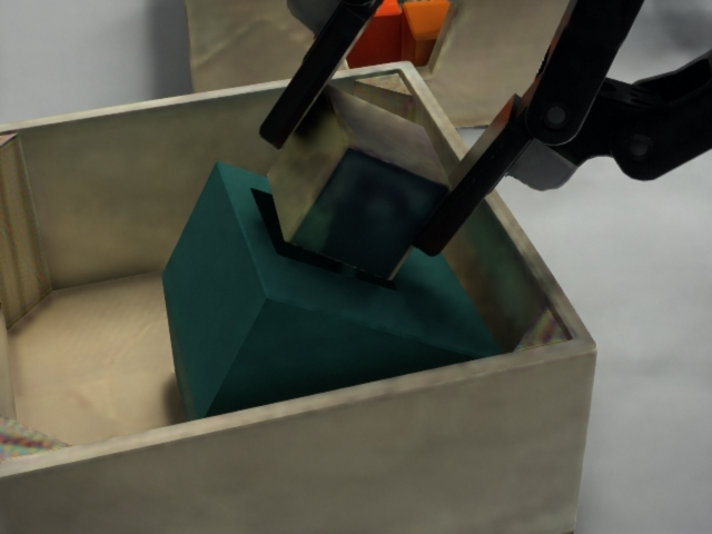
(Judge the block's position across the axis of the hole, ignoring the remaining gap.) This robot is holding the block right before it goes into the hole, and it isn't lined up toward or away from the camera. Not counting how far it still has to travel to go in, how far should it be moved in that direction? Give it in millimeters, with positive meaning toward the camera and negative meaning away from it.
-3.1 mm
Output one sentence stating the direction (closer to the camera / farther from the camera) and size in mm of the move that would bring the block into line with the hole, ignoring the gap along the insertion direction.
Move it 3.1 mm farther from the camera.
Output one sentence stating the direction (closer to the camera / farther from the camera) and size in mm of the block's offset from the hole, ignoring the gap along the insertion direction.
The block is 3.1 mm closer to the camera.
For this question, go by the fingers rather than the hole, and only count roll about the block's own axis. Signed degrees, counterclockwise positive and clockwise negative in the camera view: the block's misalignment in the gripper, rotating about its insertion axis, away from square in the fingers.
24.5°
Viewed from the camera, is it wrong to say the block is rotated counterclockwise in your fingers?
No
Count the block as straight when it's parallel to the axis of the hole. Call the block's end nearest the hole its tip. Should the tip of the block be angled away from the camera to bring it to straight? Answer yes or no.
no
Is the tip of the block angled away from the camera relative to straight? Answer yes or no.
yes
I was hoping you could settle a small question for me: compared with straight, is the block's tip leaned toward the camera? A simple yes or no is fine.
No
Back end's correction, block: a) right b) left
b
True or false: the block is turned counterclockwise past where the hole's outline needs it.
False
